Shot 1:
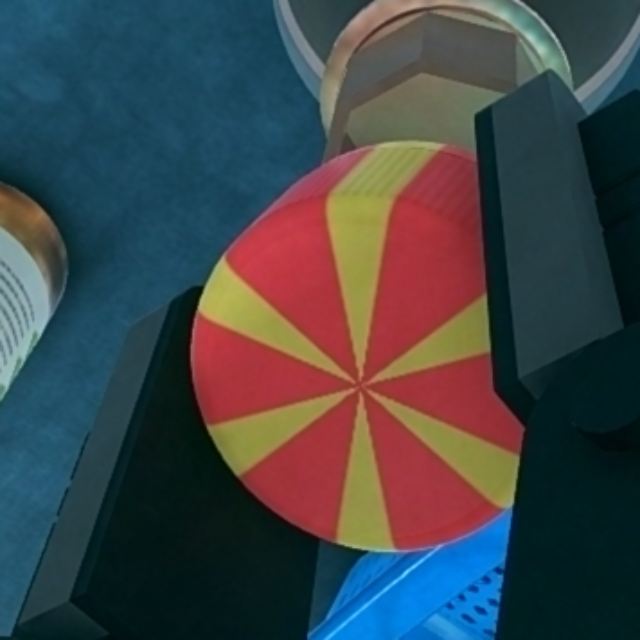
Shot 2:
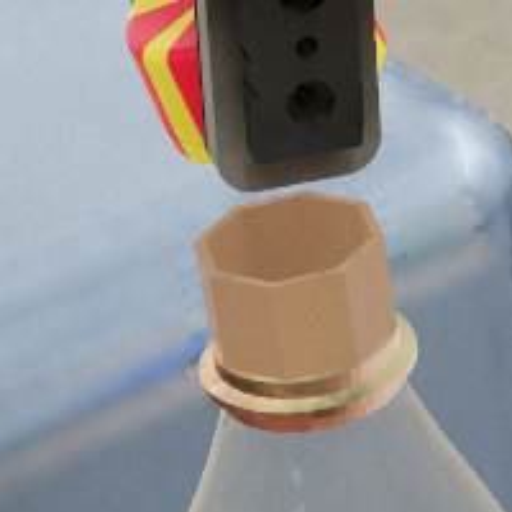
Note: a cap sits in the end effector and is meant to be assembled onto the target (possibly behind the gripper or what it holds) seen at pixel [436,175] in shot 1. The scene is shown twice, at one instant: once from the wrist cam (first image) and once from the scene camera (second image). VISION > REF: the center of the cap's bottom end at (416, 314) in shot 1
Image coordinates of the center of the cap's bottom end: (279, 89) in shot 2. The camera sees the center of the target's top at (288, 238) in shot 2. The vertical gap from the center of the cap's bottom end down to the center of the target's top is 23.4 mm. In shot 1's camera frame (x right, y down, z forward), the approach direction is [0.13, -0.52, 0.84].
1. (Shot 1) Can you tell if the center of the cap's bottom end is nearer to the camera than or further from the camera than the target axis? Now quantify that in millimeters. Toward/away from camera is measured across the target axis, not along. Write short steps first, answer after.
Shot 1: leading end at (416, 314), target at (436, 175)
Shot 2: leading end at (279, 89), target at (288, 238)
Let g be the gap along the axis, d the offset away from shot 1's camera, and s the offset to the right in shot 1
s ≈ -0.3 mm
In shot 1 it looks 12.6 mm out along the axis: 0.45 g + 0.9 d = 12.6
In shot 2 it looks 19.8 mm out along the axis: 0.87 g - 0.23 d + 0.43 s = 19.8
Solving: g = 23.5 mm, d = 2.2 mm
Answer: Further, 2.2 mm
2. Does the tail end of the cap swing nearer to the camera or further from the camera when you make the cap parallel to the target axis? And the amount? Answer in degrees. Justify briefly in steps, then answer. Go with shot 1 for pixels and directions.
Leading end at (416, 314)
10 mm back along its center line: (388, 351)
If it were straight, that would be at (408, 380)
The difference has a component of 23.2 px nearer to the camera
At about 9.82 px/mm, that's 23.2 / 9.82 = 2.4 mm
Its tail end leans asin(2.4 / 10) = 14° that way, so its leading end points further from the camera
Answer: Further, 14°
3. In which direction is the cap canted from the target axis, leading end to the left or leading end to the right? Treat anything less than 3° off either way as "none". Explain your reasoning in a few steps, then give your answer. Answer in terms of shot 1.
Leading end at (416, 314)
10 mm back along its center line: (388, 351)
If it were straight, that would be at (408, 380)
The difference has a component of 23.8 px to the left
At about 12.16 px/mm, that's 23.8 / 12.16 = 2.0 mm
Its tail end leans asin(2.0 / 10) = 12° that way, so its leading end points to the right
Answer: Right
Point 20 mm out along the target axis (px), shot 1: (424, 273)
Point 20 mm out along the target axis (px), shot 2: (267, 109)
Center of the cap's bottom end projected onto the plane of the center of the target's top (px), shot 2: (303, 240)
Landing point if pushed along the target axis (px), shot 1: (431, 195)
